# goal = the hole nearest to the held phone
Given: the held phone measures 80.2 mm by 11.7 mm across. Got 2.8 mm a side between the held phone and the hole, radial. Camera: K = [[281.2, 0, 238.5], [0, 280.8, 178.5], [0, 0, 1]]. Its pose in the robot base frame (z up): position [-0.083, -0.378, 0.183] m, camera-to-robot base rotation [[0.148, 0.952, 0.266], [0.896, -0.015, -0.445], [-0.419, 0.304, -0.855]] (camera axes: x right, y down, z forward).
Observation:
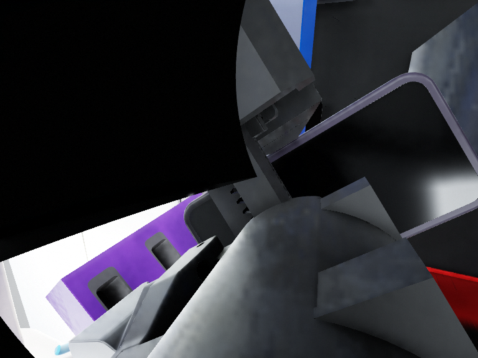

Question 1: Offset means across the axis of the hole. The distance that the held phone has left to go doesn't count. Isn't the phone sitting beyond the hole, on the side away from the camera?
No

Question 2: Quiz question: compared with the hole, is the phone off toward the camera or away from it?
Toward it

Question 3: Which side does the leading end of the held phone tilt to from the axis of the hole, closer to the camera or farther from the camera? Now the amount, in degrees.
closer, 15°

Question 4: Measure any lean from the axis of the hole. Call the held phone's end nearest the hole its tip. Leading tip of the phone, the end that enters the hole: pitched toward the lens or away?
Toward the lens

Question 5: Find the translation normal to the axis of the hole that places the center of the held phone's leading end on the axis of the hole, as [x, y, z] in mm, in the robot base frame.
[8.9, 6.3, -0.8]

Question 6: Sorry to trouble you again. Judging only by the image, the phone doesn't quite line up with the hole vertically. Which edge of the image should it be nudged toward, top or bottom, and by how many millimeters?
Bottom, 10.6 mm

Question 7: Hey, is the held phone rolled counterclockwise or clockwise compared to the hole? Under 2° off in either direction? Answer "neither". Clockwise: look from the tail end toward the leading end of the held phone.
neither

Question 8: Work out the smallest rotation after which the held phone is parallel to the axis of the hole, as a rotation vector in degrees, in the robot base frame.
[11, 8, 9]
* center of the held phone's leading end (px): (210, 258)
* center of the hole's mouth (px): (193, 287)
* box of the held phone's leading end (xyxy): [181, 215, 237, 302]
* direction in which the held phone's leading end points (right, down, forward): [-0.82, 0.49, 0.30]
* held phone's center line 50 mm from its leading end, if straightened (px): (259, 223)
